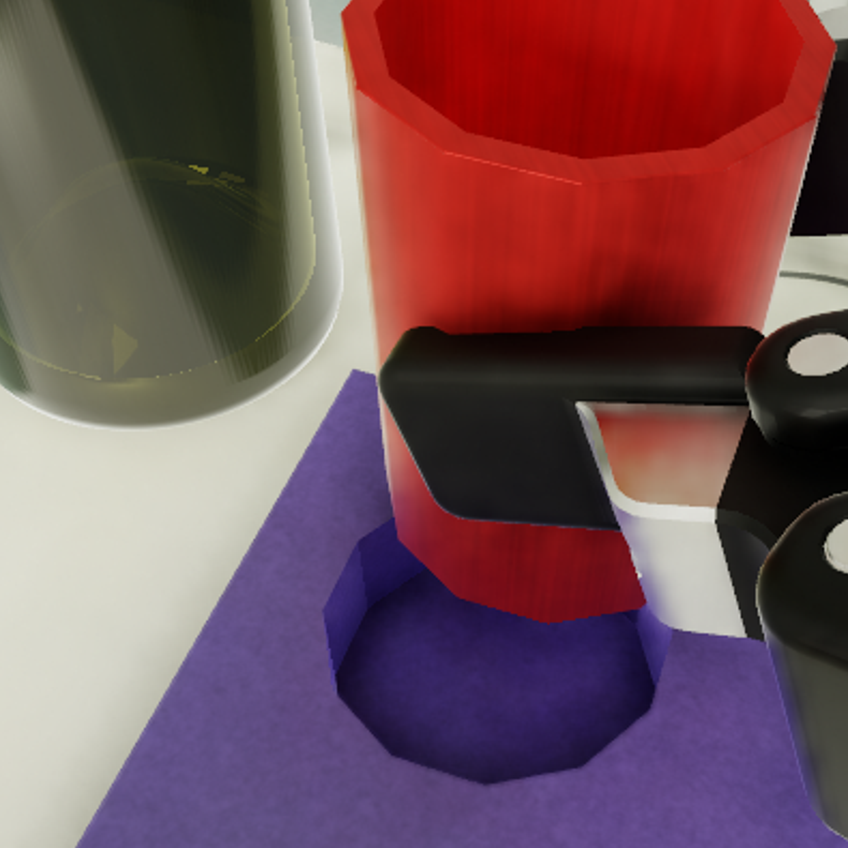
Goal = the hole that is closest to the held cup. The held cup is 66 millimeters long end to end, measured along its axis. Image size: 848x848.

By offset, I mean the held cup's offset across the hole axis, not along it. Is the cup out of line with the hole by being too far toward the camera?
No
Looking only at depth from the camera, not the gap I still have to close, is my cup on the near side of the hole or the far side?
It's on the far side.
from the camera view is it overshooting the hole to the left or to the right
to the right
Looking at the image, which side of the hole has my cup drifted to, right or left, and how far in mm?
Right, 6.6 mm
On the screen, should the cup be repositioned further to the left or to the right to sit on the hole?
It should be repositioned further to the left.
